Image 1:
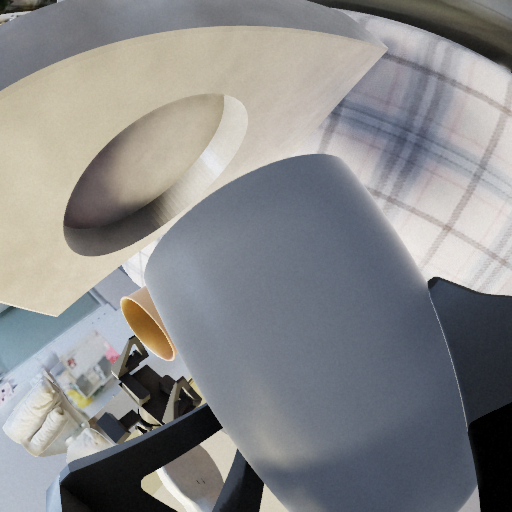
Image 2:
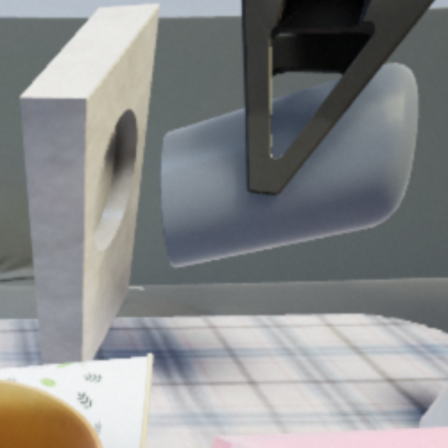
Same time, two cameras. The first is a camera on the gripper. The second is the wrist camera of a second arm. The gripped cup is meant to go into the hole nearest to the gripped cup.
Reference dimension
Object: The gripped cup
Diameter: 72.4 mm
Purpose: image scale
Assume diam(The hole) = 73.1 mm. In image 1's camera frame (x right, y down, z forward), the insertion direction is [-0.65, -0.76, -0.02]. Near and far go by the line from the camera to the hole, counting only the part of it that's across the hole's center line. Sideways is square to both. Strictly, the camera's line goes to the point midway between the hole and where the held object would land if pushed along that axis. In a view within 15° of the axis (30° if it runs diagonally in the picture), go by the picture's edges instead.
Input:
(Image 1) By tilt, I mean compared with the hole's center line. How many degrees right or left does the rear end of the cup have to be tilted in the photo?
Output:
10° right.
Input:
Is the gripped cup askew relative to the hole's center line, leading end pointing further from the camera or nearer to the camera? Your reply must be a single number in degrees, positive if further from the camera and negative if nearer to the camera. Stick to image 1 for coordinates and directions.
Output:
+16
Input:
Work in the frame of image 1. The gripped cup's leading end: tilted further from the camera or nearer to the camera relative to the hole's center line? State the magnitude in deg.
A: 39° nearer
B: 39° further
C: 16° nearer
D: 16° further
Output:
D
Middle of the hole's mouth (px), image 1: (163, 185)
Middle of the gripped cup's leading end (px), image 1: (254, 238)
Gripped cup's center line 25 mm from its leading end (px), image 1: (295, 306)
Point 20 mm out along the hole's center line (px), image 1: (199, 230)
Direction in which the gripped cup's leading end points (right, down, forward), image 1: [-0.49, -0.83, 0.26]
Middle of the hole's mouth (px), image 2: (116, 184)
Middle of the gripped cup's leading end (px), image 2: (172, 203)
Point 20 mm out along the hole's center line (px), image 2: (149, 187)
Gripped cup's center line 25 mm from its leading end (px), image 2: (219, 191)
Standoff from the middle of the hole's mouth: 33 mm
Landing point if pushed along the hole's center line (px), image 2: (117, 198)
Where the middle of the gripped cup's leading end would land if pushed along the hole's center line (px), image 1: (191, 163)
